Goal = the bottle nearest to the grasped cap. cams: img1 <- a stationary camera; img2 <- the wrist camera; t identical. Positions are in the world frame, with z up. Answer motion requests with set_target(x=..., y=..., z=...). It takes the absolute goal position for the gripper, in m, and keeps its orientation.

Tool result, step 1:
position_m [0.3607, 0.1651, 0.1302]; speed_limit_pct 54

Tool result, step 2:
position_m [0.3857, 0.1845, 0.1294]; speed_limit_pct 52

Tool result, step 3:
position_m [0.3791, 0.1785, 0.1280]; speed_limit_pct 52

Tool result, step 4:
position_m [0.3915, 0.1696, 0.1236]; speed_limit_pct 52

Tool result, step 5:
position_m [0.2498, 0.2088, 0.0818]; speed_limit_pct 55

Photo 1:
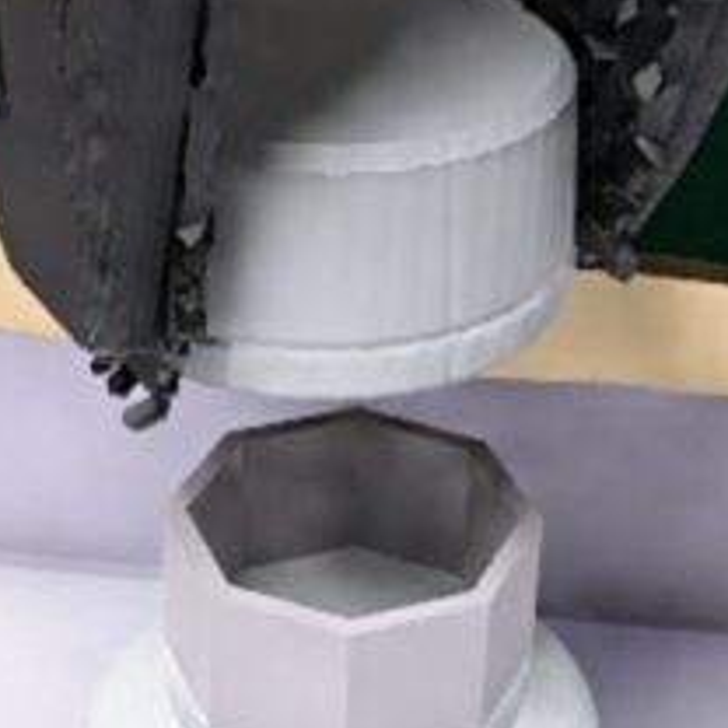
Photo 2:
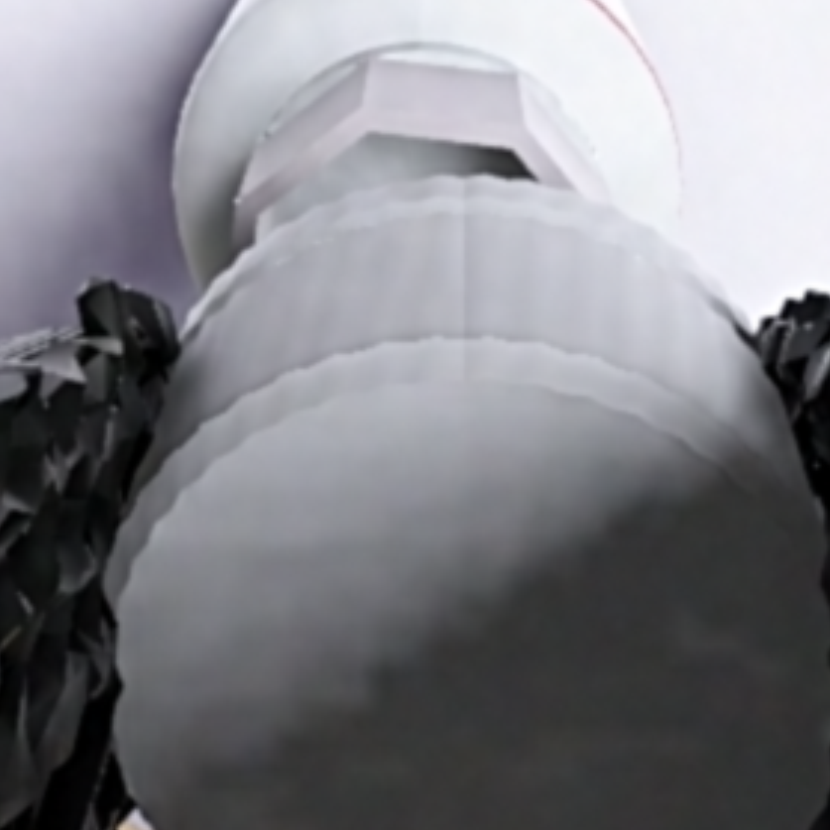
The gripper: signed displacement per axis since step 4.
[-0.1417, 0.0392, -0.0418]
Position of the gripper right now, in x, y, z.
[0.2498, 0.2088, 0.0818]
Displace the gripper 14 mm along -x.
set_target(x=0.2358, y=0.2088, z=0.0818)
